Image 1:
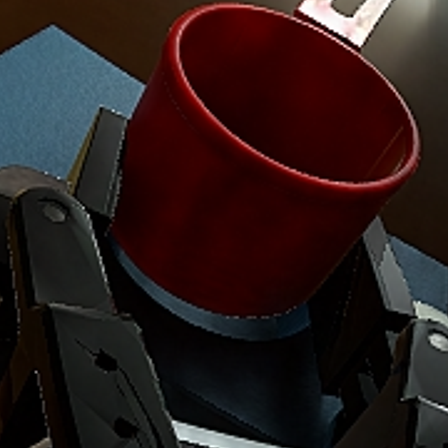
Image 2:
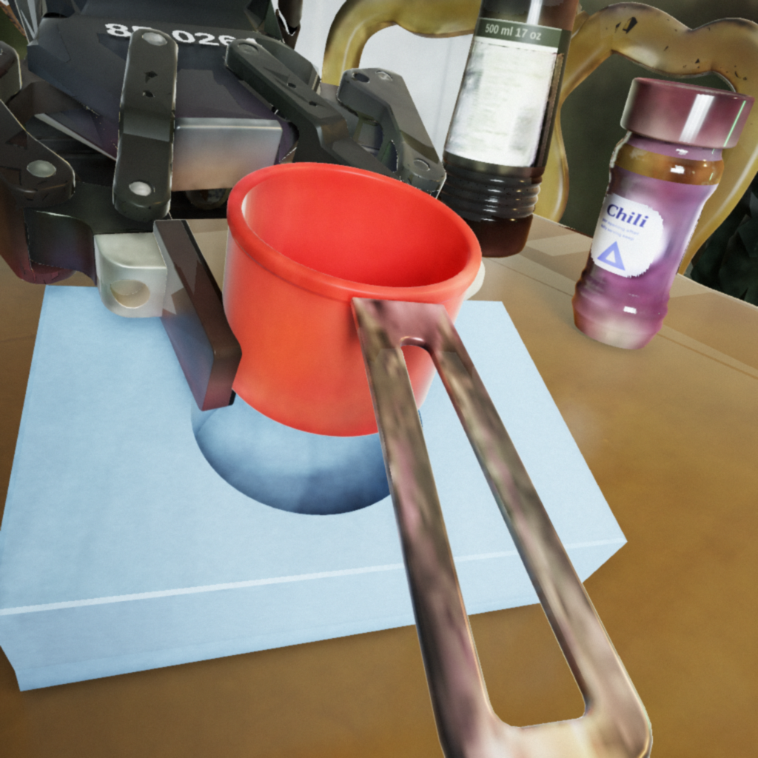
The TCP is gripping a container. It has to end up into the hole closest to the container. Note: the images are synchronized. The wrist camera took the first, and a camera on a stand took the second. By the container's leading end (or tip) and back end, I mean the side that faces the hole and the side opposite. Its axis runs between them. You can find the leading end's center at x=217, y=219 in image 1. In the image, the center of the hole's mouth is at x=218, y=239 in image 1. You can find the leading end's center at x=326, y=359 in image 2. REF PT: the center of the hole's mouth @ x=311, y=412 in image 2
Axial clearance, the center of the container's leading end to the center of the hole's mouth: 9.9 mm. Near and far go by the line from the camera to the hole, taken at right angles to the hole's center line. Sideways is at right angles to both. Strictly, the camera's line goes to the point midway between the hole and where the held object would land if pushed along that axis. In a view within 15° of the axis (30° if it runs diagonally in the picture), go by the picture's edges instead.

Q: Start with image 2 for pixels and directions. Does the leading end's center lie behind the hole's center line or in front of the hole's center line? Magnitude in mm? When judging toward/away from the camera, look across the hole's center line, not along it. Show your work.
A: Image 2: leading end at x=326, y=359, hole at x=311, y=412
Image 1: leading end at x=217, y=219, hole at x=218, y=239
Let g be the gap along the axis, d the offset away from image 2's camera, and s the offset to the right in image 2
s ≈ 0.3 mm
In image 2 it looks 12.5 mm out along the axis: 0.65 g + 0.76 d = 12.5
In image 1 it looks 3.3 mm out along the axis: 0.79 g - 0.58 d + 0.17 s = 3.3
Solving: g = 9.9 mm, d = 7.9 mm
Final answer: Behind, 7.9 mm

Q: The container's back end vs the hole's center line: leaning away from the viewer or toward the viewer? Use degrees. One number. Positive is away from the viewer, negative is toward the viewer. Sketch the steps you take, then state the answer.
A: If it were straight, the container would be seen about 45° from end-on
It's seen about 51° from end-on
Its back end leans 51 - 45 = 6° away from the viewer, so its leading end points toward the viewer
Final answer: 6

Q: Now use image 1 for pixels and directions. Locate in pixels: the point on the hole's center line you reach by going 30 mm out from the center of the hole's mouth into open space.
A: x=287, y=139

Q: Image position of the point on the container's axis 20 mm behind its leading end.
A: x=260, y=151

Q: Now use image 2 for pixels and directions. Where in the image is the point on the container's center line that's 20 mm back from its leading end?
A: x=343, y=288

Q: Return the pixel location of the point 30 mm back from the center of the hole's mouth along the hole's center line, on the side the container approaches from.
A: x=335, y=317

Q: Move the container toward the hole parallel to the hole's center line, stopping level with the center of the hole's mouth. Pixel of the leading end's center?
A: x=319, y=388

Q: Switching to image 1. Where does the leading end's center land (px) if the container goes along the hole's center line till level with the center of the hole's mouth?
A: x=195, y=250

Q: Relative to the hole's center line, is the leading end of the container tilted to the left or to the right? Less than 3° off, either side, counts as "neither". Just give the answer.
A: neither
